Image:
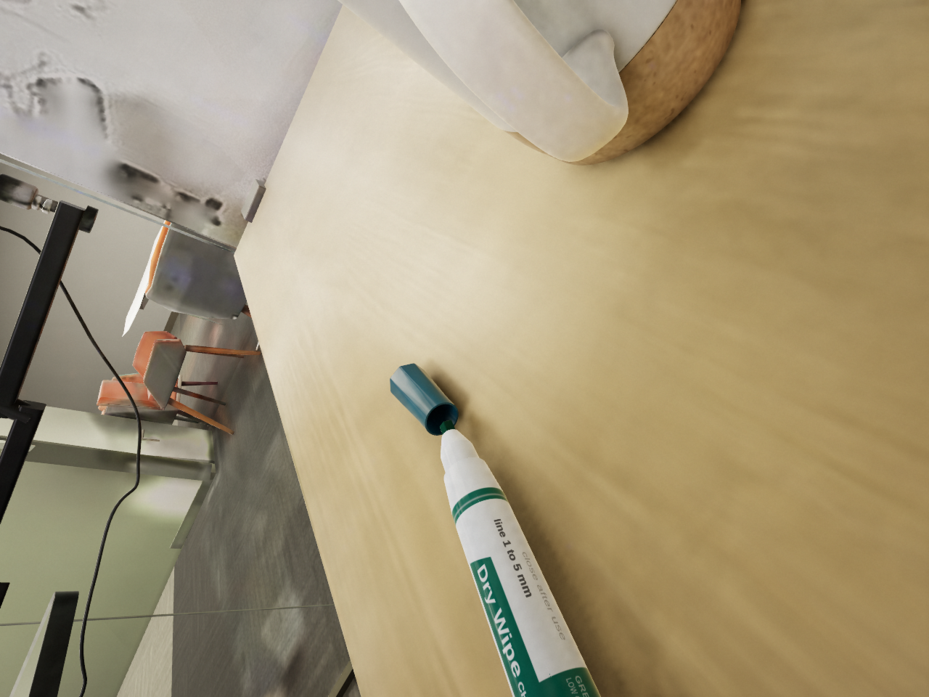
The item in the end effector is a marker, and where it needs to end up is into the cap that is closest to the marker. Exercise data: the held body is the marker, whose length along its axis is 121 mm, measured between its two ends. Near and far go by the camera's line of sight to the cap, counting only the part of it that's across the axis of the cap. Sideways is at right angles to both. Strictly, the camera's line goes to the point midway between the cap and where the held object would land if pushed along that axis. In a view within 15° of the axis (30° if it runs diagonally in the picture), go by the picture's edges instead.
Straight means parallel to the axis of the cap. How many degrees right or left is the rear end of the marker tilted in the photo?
15.0° left.
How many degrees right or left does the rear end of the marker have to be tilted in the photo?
15.0° right.
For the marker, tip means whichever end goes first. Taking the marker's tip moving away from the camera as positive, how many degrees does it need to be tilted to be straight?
5.5°
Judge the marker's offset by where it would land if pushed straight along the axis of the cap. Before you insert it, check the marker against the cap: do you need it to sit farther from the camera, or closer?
Farther
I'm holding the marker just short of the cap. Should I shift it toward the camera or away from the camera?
I should shift it away from the camera.
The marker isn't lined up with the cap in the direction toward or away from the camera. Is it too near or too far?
Too near
